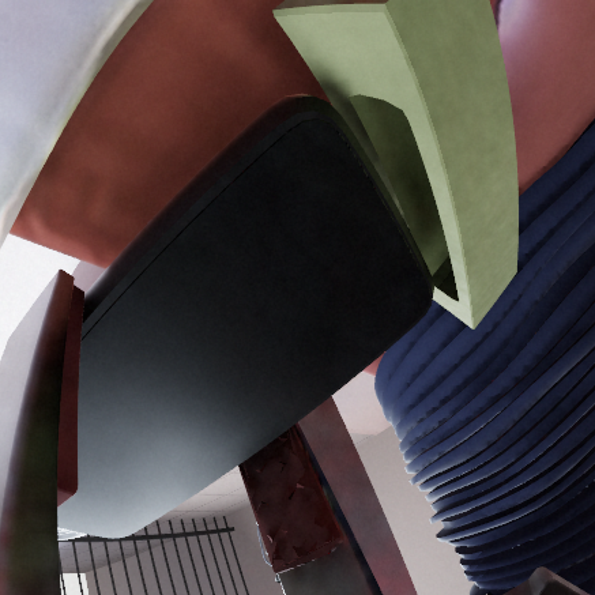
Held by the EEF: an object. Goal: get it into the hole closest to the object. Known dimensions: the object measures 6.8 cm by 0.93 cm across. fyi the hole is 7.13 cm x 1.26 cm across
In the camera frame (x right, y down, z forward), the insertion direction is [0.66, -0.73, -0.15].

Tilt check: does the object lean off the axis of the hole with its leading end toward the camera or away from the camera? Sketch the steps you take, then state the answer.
If it were straight, the object would be seen about 69° from end-on
It's seen about 75° from end-on
Its tail end leans 75 - 69 = 6° away from the camera, so its leading end points toward the camera
Final answer: Toward

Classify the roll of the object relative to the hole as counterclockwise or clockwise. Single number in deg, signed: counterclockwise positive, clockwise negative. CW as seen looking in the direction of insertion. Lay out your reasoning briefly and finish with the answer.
Across its leading end, its midline runs from (322, 94) to (432, 283)
Matched to the hole, that would run from (337, 99) to (421, 273)
So it's rolled about 9° counterclockwise
Final answer: 9

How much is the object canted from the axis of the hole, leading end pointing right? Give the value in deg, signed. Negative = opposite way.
7

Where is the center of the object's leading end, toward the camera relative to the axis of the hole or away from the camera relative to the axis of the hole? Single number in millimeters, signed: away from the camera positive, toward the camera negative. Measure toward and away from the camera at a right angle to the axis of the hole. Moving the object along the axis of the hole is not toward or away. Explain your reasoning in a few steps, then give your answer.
Leading end at (393, 206), hole at (423, 222)
Gap along the axis ≈ 3.6 mm
Pushed straight in, it lands at (403, 195)
Its miss has a component of 6.9 px toward the camera
Scale that way ≈ 1.66 px/mm
Offset = 6.9 / 1.66 = 4.2 mm
Final answer: -4.2

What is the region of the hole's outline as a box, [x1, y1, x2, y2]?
[345, 91, 459, 304]

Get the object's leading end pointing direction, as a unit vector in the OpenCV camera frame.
[0.72, -0.65, -0.26]

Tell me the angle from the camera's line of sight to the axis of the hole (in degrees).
68 degrees
